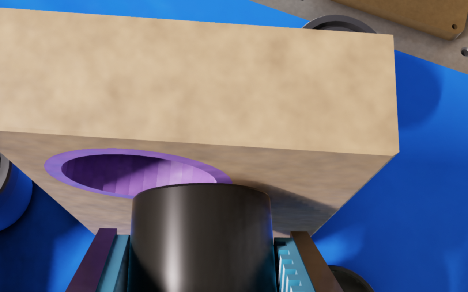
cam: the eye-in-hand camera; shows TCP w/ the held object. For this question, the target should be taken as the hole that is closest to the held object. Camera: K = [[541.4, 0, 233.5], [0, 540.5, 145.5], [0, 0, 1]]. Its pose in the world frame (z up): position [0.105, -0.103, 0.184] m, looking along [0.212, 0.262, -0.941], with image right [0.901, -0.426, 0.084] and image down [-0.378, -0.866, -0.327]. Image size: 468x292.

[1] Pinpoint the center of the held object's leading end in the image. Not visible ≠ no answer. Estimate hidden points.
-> (201,199)

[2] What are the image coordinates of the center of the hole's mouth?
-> (140,178)

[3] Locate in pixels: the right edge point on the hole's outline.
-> (216,185)

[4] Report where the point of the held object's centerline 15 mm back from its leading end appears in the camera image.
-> (202,270)

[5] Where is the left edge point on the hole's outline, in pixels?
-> (61,172)

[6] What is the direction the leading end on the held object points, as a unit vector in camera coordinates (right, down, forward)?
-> [-0.03, -0.95, 0.31]

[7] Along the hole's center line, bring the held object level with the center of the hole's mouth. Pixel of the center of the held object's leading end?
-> (202,188)

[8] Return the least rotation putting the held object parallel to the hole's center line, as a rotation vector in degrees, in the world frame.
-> [-1, 0, -5]

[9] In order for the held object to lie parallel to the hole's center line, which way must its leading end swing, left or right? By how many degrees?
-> right, 5°

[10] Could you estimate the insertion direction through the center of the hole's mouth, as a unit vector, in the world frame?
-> [0.47, 0.88, 0.00]

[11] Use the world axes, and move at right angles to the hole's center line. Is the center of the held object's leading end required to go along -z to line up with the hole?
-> no

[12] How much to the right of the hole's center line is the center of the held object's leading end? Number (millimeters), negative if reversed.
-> 13.1

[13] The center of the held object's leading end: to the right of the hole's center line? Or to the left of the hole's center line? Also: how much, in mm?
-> right, 13.1 mm

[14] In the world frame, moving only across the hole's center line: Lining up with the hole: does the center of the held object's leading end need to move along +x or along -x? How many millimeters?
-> -x, 11.3 mm

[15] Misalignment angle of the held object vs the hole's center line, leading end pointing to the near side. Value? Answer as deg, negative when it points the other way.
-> 1

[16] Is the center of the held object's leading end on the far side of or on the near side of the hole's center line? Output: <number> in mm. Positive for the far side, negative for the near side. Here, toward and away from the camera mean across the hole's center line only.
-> 4.0

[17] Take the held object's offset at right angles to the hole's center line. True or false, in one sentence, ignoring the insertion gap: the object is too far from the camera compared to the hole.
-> True, it is too far from the camera.

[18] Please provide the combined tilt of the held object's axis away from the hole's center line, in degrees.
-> 5°
